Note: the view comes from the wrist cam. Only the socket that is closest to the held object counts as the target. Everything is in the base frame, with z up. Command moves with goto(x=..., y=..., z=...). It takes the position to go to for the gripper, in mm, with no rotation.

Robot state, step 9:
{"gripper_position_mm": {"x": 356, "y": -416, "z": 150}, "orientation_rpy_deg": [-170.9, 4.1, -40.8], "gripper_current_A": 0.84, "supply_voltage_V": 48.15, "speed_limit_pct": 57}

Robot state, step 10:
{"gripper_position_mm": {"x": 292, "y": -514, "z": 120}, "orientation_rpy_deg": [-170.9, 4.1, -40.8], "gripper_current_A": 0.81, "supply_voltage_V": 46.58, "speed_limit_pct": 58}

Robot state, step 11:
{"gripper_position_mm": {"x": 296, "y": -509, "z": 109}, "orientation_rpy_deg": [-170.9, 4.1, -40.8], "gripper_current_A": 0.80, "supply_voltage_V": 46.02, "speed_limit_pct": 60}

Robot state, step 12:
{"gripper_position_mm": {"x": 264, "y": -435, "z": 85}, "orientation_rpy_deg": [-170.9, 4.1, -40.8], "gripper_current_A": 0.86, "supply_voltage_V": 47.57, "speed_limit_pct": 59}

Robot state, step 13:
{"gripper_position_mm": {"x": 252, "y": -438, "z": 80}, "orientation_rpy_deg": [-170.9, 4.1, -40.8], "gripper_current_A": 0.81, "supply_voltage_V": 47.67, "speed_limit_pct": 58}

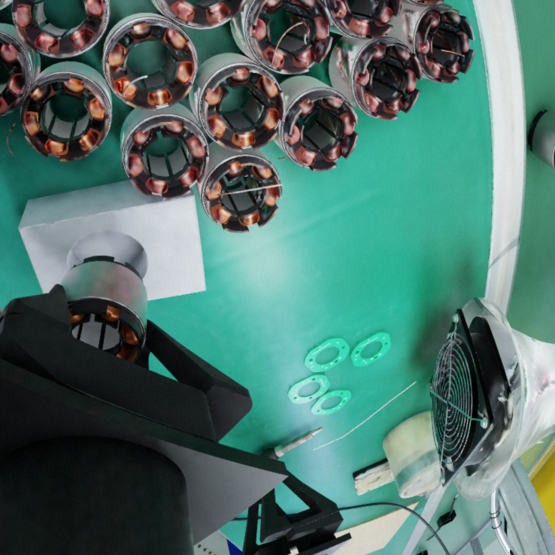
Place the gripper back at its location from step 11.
goto(x=296, y=-509, z=109)

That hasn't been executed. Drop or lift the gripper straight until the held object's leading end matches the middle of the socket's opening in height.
goto(x=252, y=-438, z=51)

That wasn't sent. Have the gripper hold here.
goto(x=252, y=-438, z=80)
